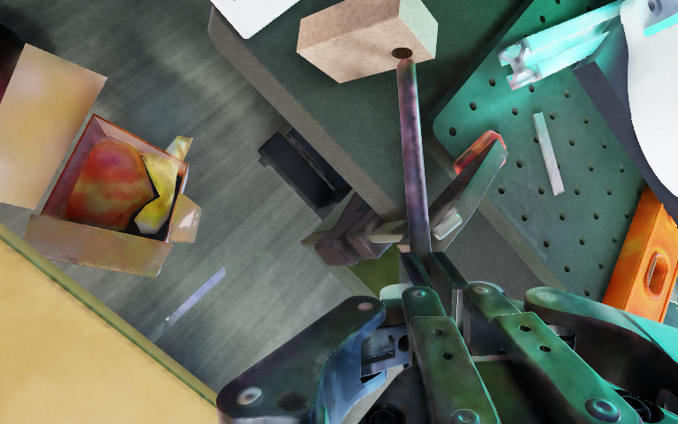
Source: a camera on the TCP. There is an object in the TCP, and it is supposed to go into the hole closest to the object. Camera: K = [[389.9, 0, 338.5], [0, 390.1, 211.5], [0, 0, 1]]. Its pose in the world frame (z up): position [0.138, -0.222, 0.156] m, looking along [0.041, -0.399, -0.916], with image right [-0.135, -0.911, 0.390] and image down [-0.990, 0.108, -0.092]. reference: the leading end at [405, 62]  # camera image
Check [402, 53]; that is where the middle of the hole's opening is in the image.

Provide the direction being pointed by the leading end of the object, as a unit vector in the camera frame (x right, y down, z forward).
[-0.03, -0.97, 0.23]
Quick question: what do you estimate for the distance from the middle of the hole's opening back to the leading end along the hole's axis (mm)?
2.3 mm
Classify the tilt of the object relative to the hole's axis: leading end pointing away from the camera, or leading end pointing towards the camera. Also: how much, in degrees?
away, 4°
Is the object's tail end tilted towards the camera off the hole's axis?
yes
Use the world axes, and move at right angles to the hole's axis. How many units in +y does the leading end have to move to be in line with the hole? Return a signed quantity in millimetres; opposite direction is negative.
4.0
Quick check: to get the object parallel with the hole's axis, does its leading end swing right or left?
right
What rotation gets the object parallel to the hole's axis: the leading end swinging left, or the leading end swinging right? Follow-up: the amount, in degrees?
right, 9°
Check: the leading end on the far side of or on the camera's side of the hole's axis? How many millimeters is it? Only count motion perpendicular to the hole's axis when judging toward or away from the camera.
far side, 4.4 mm
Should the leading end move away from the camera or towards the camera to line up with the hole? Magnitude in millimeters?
towards, 4.4 mm
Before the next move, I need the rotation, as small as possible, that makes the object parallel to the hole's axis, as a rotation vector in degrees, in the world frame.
[-2, -7, -6]
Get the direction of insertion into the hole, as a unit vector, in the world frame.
[0.96, -0.27, 0.00]
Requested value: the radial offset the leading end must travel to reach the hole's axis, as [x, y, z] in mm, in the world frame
[1.1, 4.0, 2.7]
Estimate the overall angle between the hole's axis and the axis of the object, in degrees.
10°
